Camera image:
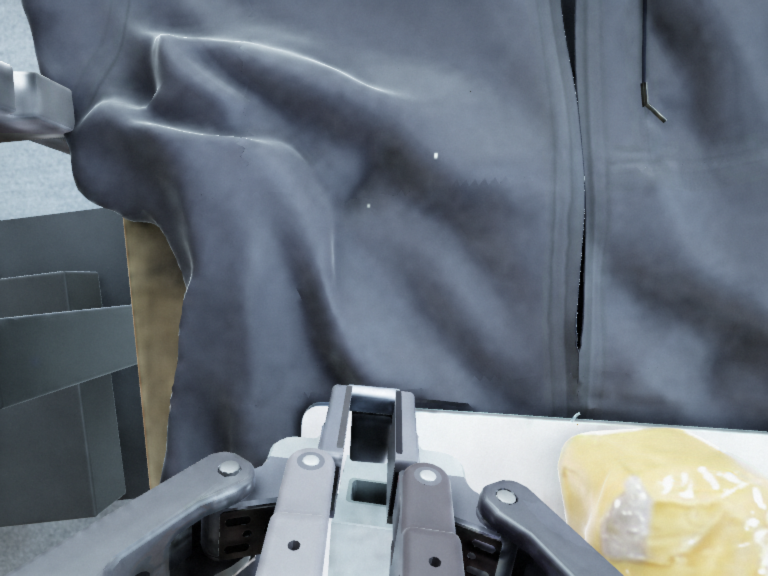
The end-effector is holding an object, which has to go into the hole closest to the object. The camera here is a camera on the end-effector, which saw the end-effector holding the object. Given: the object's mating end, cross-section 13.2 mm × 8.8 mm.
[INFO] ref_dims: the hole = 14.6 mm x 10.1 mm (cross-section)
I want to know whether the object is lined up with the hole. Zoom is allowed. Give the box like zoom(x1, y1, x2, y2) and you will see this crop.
zoom(250, 386, 440, 576)
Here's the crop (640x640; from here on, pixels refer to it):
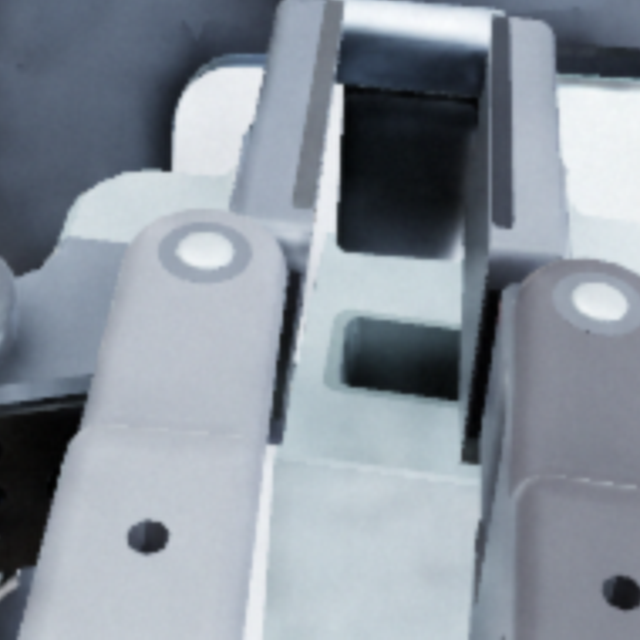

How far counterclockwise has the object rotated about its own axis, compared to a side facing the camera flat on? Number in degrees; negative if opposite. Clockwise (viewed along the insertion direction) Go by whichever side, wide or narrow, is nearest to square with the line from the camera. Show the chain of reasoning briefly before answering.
Across its leading end, its midline runs from (335, 231) to (466, 242)
Square to the camera, that would run from (335, 231) to (466, 242)
So it's rolled about 0°
So: 0

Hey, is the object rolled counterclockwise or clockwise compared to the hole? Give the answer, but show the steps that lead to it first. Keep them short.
Across its leading end, its midline runs from (335, 231) to (466, 242)
Matched to the hole, that would run from (336, 229) to (465, 245)
So it's rolled about 3° counterclockwise
So: counterclockwise
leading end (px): (400, 237)
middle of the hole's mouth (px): (410, 358)
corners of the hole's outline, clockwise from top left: (347, 314), (483, 332), (476, 404), (333, 384)
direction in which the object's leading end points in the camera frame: [-0.08, 0.94, 0.34]
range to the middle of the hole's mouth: 20.0 cm
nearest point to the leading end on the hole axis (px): (422, 238)
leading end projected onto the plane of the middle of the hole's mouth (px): (389, 357)
